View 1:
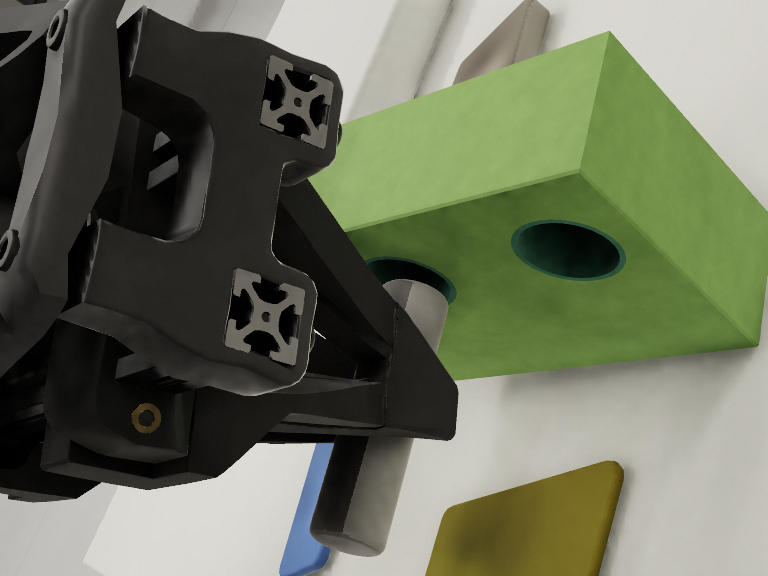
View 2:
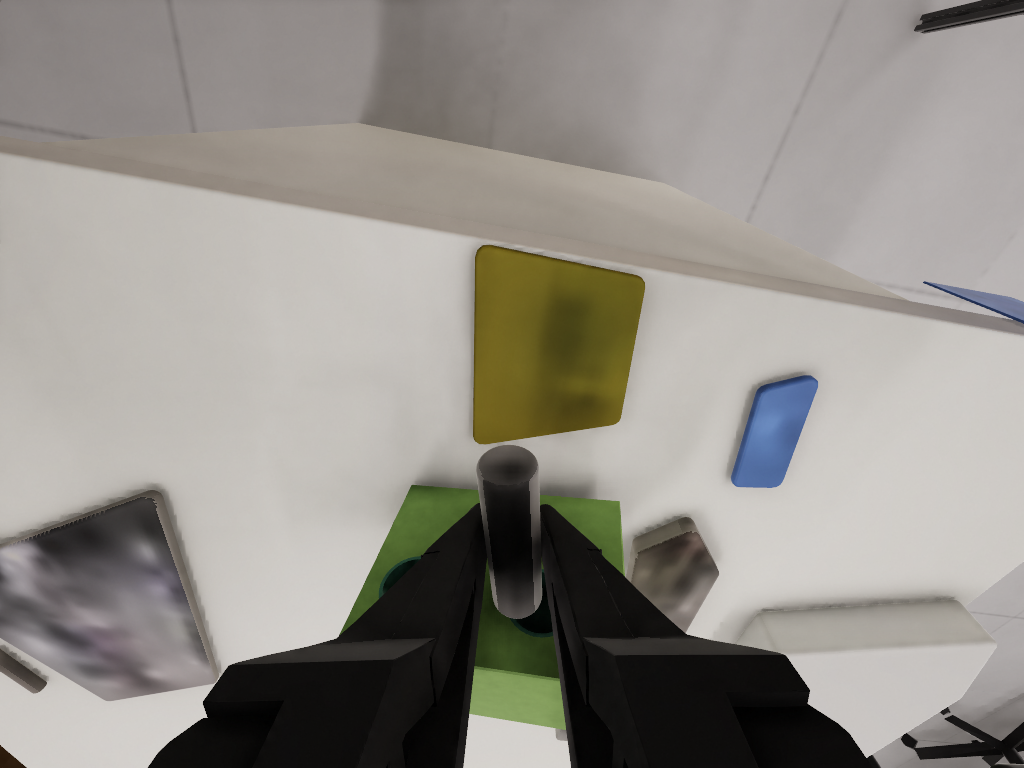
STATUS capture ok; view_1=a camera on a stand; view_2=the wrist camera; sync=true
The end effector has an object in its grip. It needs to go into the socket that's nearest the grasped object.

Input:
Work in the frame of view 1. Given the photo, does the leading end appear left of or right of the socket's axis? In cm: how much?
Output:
Right, 0.3 cm

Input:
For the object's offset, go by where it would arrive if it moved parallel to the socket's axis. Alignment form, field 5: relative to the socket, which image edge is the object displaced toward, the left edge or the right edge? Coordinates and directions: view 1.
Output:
Right edge

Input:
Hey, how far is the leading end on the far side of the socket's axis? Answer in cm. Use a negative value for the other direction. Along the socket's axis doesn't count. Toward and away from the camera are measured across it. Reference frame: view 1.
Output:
-0.7

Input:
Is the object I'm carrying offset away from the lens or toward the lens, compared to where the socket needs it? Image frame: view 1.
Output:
It's offset toward the lens.

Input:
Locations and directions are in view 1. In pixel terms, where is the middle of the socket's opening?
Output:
(406,283)

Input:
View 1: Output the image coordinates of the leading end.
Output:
(415,293)

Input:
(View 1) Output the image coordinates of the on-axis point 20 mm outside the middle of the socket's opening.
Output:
(384,359)

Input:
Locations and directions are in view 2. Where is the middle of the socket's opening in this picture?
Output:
(541,600)

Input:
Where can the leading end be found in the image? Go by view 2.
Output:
(517,597)

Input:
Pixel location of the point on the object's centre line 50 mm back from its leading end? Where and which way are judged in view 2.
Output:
(509,487)

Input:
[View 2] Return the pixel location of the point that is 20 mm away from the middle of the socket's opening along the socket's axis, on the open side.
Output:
(540,563)

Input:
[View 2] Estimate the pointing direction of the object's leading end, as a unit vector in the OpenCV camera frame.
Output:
[0.05, 0.85, 0.53]

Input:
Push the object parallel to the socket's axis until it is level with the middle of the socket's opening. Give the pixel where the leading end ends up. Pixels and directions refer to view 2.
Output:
(518,606)

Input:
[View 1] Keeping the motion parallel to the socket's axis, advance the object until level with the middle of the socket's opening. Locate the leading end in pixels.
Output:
(421,272)
